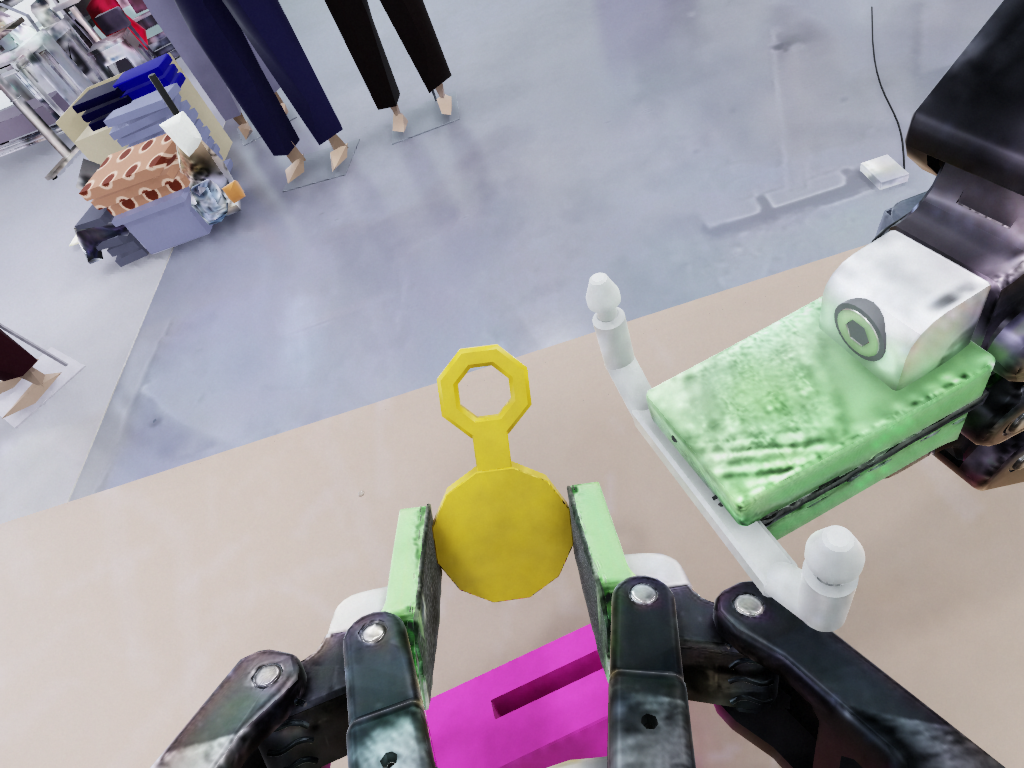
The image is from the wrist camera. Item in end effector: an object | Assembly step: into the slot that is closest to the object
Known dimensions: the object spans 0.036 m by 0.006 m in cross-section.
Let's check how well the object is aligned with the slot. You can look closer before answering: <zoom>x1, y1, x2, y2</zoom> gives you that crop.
<zoom>230, 238, 760, 768</zoom>
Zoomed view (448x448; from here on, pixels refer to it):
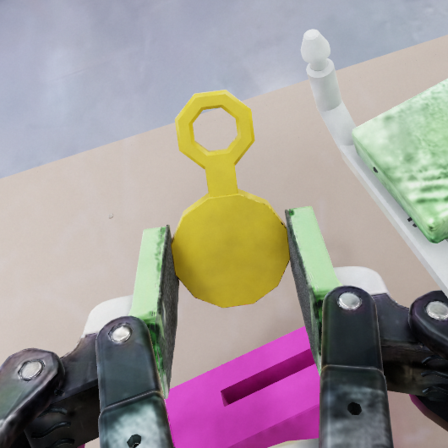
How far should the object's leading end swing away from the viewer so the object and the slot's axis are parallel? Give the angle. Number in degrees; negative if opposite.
11
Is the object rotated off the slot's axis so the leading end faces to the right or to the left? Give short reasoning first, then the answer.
Leading end at (237, 301)
50 mm back along its center line: (217, 148)
If it were straight, that would be at (176, 173)
The difference has a component of 49.5 px to the right
At about 3.44 px/mm, that's 49.5 / 3.44 = 14.4 mm
Its tail end leans asin(14.4 / 50) = 17° that way, so its leading end points to the left
So: left
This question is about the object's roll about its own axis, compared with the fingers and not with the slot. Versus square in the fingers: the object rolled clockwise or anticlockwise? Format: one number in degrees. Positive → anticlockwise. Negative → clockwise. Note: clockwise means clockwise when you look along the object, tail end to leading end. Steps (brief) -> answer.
Across its leading end, its midline runs from (214, 304) to (260, 298)
Square in the fingers, that would run from (214, 304) to (260, 298)
So it's rolled about 0°
So: 0
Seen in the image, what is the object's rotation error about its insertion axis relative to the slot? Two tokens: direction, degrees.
clockwise 7
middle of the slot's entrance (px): (271, 375)
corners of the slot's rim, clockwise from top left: (220, 390), (315, 345), (322, 360), (223, 407)
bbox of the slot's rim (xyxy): [220, 345, 322, 407]
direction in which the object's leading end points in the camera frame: [0.12, 0.98, 0.15]
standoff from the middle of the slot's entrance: 34.5 mm
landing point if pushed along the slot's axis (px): (272, 373)
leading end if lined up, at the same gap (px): (236, 303)
